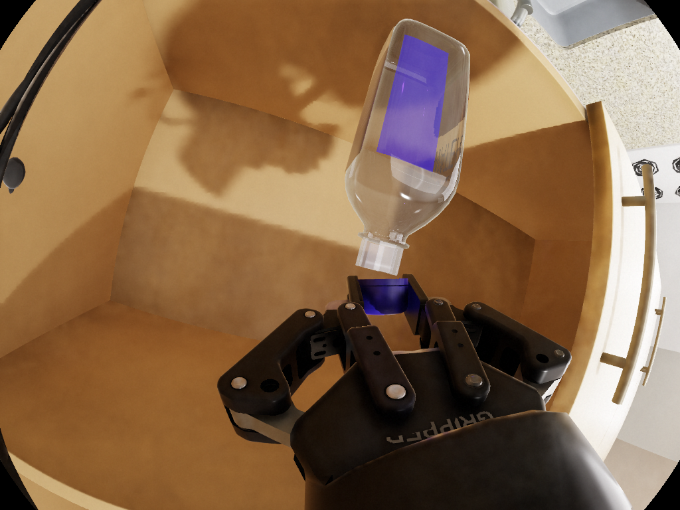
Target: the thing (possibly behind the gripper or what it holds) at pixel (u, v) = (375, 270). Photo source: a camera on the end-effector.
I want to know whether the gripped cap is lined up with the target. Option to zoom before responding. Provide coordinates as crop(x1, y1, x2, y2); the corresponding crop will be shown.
crop(330, 220, 440, 330)
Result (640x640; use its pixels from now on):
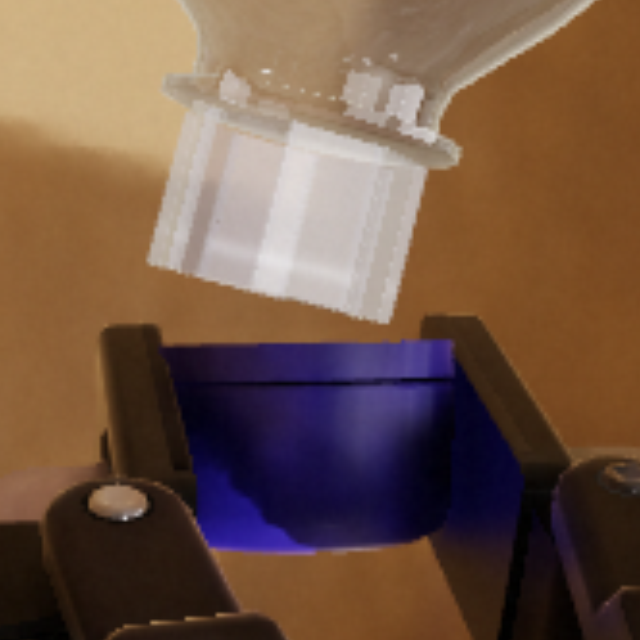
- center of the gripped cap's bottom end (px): (302, 343)
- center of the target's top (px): (266, 293)
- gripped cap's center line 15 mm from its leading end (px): (303, 490)
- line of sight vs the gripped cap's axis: 90°
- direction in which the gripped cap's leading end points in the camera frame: [-0.01, -1.00, 0.09]
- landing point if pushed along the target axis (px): (312, 305)
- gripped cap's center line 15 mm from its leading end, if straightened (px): (265, 485)

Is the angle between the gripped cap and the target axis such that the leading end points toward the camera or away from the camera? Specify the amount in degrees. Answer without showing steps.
away, 1°

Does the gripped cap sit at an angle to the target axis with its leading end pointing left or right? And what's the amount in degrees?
left, 15°

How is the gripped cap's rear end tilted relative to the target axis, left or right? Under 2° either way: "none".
right
